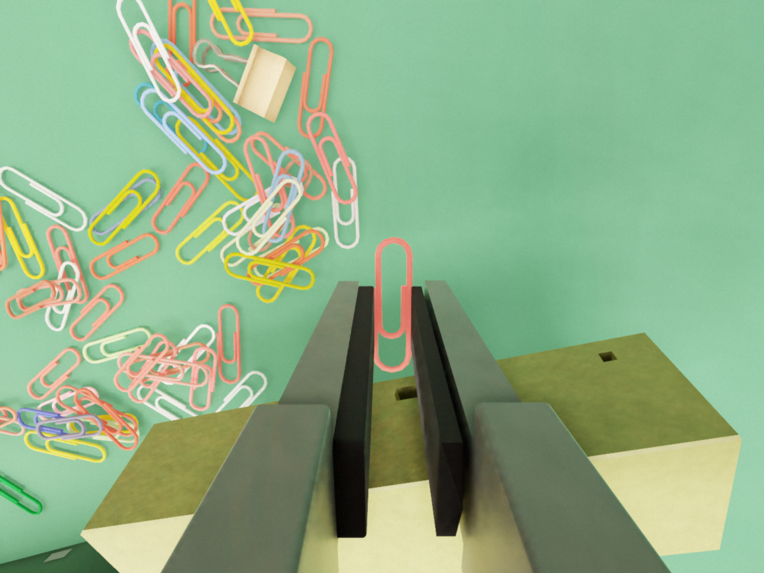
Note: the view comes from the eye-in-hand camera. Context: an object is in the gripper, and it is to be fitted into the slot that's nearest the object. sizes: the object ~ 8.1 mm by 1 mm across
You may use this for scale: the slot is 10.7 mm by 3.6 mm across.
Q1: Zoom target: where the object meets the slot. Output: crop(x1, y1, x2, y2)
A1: crop(280, 230, 490, 440)
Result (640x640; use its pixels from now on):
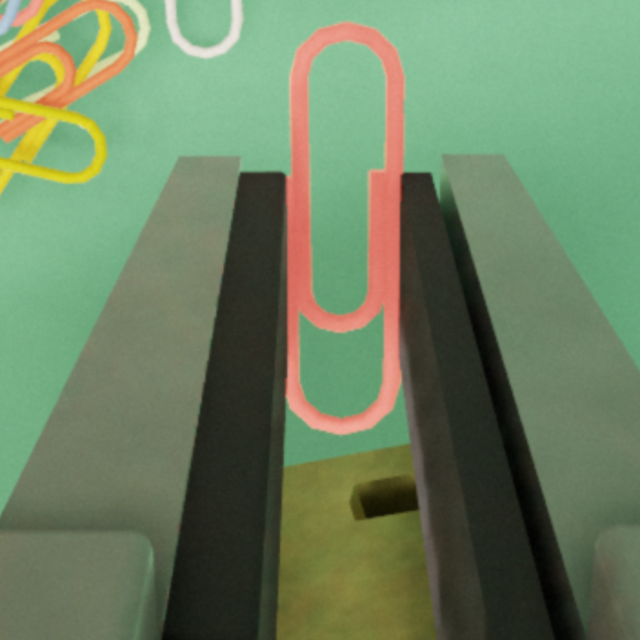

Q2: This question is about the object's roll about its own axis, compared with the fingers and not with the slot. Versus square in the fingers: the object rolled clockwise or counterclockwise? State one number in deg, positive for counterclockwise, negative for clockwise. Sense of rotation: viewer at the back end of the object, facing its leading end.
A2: -1

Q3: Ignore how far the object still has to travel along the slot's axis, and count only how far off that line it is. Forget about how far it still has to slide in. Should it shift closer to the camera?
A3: Yes

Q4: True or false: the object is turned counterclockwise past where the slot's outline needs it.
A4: True

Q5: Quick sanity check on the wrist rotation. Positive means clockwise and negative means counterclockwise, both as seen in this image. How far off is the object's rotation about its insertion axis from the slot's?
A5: -3°

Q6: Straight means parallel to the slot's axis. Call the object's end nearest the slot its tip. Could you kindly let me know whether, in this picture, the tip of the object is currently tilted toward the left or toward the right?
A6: The tip is tilted toward the left.

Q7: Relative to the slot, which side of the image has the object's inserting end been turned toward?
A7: Left

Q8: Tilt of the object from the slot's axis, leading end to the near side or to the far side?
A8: Near side

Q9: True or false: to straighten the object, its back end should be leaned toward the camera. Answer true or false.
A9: true

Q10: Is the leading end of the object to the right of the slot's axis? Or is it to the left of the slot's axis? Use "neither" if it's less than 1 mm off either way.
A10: Left

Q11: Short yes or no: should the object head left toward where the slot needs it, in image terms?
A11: No

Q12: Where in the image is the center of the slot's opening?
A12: [424, 489]

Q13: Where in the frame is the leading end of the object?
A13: [341, 435]

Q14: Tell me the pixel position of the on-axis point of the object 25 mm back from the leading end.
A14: [339, 64]

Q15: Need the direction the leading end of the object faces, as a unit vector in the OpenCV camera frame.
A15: [0.01, 0.98, 0.20]

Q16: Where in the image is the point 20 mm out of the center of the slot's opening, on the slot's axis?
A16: [353, 250]

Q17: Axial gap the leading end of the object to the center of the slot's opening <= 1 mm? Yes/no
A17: No

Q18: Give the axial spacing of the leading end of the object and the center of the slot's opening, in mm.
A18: 6.1 mm

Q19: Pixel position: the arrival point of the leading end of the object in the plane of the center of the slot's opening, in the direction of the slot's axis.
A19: [363, 501]
